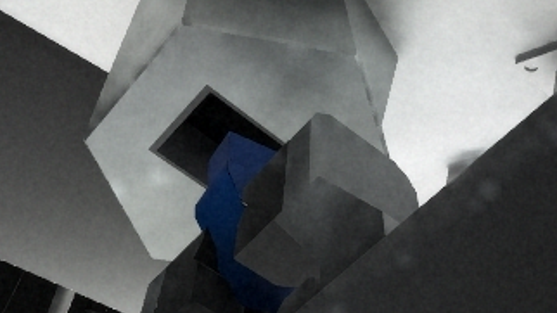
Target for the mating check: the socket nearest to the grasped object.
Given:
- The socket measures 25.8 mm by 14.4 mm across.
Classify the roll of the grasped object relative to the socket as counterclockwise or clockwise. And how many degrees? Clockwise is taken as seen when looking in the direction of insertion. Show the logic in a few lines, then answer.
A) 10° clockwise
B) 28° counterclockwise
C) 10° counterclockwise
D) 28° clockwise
Across its leading end, its midline runs from [218, 146] to [320, 189]
Matched to the socket, that would run from [224, 139] to [314, 196]
So it's rolled about 10° counterclockwise
So: C
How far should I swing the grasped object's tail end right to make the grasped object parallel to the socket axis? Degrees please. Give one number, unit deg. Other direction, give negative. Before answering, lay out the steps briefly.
Leading end at [271, 168]
20 mm back along its center line: [279, 263]
If it were straight, that would be at [271, 250]
The difference has a component of 8.7 px right
At about 7.45 px/mm, that's 8.7 / 7.45 = 1.2 mm
Its tail end leans asin(1.2 / 20) = 3° that way, so its leading end points left
So: -3
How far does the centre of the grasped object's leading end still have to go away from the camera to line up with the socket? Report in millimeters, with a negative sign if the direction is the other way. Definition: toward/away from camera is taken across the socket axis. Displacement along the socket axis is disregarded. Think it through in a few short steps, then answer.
Leading end at [271, 168], socket at [244, 166]
Gap along the axis ≈ 7.6 mm
Pushed straight in, it lands at [270, 143]
Its miss has a component of 23.1 px towards the camera
Scale that way ≈ 5.14 px/mm
Offset = 23.1 / 5.14 = 4.5 mm
So: 4.5
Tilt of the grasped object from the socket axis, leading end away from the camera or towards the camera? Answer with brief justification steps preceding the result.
Leading end at [271, 168]
20 mm back along its center line: [279, 263]
If it were straight, that would be at [271, 250]
The difference has a component of 13.3 px away from the camera
At about 5.76 px/mm, that's 13.3 / 5.76 = 2.3 mm
Its tail end leans asin(2.3 / 20) = 7° that way, so its leading end points towards the camera
So: towards
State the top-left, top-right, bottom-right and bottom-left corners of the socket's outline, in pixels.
[210, 91], [329, 180], [274, 231], [156, 151]
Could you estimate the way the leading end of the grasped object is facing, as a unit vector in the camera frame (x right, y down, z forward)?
[-0.07, -0.66, 0.75]
